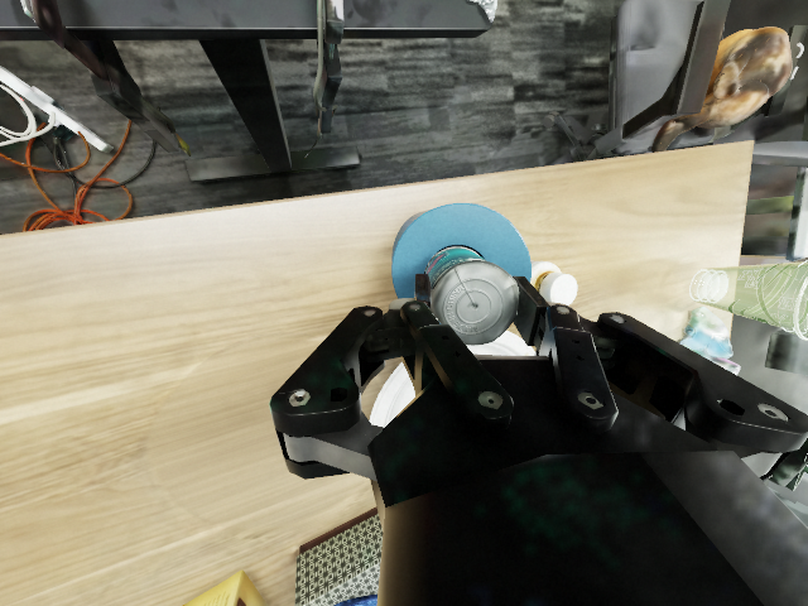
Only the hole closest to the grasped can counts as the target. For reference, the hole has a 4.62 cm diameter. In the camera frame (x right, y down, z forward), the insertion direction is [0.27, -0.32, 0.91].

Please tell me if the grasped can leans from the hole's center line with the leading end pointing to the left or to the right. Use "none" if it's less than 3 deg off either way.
left
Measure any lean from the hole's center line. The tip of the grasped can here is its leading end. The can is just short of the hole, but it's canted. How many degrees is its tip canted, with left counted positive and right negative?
+15°
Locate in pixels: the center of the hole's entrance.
(457, 275)
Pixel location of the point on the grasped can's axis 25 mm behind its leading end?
(461, 287)
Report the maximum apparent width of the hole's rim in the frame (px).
63
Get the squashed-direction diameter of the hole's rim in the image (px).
60
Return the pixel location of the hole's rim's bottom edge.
(455, 305)
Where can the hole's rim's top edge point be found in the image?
(459, 244)
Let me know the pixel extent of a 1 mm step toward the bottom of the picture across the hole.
1.3
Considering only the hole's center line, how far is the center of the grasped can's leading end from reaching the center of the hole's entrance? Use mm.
Can't tell exactly from nearly end-on: probably 6 to 29 mm. A look from the side would settle it.
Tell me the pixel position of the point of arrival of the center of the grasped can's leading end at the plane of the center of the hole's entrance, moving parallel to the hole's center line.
(457, 274)
